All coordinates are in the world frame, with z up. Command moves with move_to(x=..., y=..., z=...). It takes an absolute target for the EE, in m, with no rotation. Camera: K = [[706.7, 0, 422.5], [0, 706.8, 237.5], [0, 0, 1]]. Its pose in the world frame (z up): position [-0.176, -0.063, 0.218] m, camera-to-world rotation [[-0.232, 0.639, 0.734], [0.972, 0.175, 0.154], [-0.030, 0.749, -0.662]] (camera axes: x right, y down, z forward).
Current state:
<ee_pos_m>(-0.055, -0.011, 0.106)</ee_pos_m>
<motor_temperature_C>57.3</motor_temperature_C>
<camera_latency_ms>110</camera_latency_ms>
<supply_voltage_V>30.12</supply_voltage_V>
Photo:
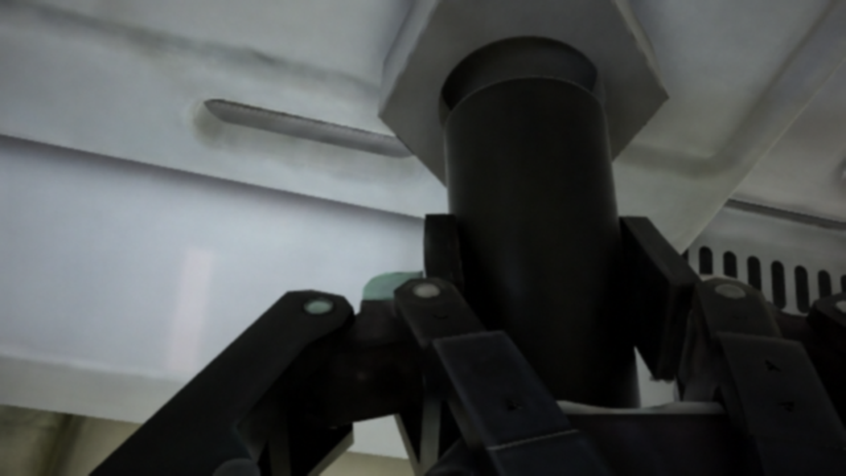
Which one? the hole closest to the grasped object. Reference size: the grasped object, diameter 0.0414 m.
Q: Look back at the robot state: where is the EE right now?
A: (-0.055, -0.011, 0.106)

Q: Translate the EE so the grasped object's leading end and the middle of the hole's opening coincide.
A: move_to(x=-0.055, y=-0.011, z=0.099)
